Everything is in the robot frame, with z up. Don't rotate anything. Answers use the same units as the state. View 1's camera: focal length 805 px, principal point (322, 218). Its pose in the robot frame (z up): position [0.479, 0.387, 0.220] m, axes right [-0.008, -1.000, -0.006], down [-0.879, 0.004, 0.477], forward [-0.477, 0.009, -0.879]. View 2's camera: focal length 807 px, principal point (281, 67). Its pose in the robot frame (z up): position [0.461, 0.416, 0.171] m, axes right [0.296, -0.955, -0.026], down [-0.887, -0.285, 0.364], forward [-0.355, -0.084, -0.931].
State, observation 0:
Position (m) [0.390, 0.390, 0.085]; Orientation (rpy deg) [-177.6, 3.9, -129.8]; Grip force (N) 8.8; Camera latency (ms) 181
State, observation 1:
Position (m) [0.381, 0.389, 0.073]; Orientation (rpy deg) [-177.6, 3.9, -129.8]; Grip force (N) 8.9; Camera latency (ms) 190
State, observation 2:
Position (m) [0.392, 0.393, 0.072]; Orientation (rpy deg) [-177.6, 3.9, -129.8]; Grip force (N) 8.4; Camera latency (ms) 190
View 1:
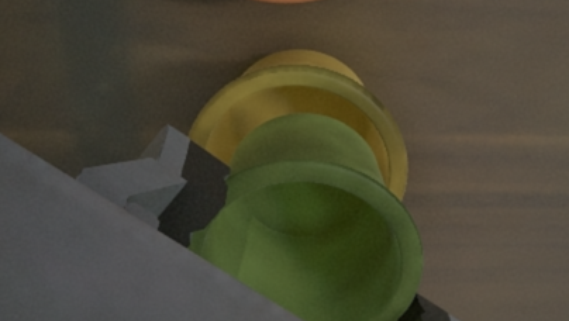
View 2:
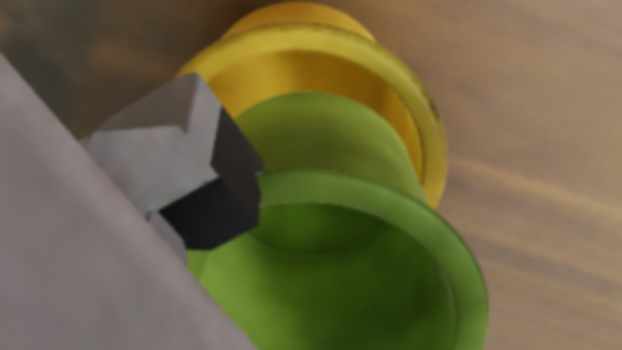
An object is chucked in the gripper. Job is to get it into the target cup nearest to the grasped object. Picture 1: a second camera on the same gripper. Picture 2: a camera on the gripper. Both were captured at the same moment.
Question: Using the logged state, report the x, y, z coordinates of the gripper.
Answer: [0.392, 0.393, 0.072]
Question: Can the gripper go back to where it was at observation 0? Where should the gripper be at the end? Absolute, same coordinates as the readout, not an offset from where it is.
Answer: [0.390, 0.390, 0.085]
